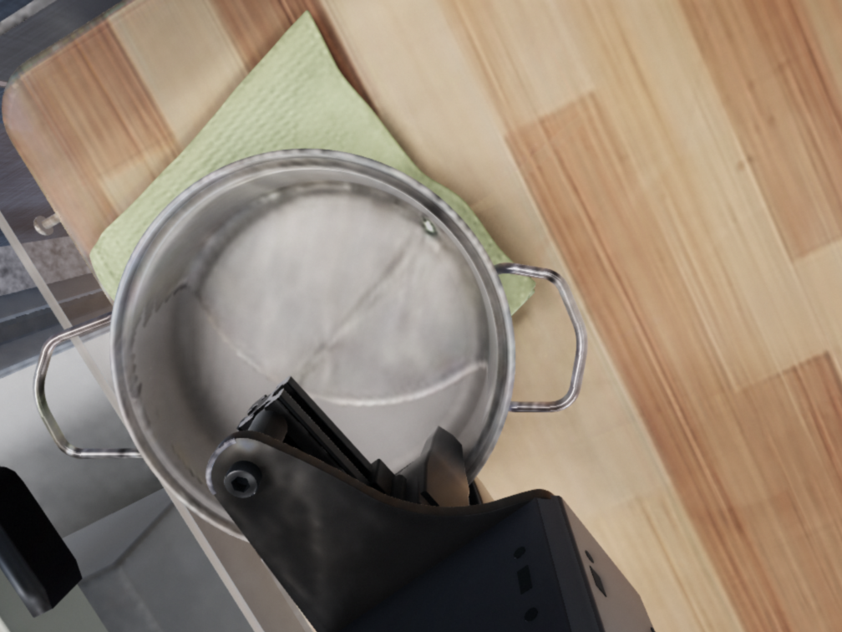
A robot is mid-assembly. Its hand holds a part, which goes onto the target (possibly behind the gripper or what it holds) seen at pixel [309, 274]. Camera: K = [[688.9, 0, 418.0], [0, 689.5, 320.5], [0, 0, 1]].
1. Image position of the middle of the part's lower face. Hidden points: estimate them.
(332, 340)
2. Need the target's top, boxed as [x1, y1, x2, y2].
[71, 9, 557, 501]
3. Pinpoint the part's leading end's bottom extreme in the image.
(333, 486)
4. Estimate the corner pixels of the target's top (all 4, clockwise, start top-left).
(304, 9), (557, 284), (311, 501), (71, 264)
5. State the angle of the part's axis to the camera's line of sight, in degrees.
14°
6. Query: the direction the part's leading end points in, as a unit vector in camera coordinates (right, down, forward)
[0.07, -0.12, 0.99]
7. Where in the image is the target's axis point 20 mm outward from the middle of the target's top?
(292, 284)
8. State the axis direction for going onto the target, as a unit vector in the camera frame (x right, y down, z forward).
[0.09, -0.21, 0.97]
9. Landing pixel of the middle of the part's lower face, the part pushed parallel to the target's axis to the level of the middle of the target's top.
(348, 321)
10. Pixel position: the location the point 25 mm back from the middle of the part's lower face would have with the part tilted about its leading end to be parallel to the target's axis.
(311, 364)
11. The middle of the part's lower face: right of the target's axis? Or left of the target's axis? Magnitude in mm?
right, 12 mm
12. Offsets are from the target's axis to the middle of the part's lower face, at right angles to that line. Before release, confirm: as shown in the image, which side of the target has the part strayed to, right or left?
Right
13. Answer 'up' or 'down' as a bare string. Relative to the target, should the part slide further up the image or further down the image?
up
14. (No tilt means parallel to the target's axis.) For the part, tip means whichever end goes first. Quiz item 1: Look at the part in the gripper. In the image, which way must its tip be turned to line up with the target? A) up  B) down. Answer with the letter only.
A
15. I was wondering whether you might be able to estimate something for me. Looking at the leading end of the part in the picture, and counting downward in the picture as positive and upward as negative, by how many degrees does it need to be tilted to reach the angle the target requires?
-5°
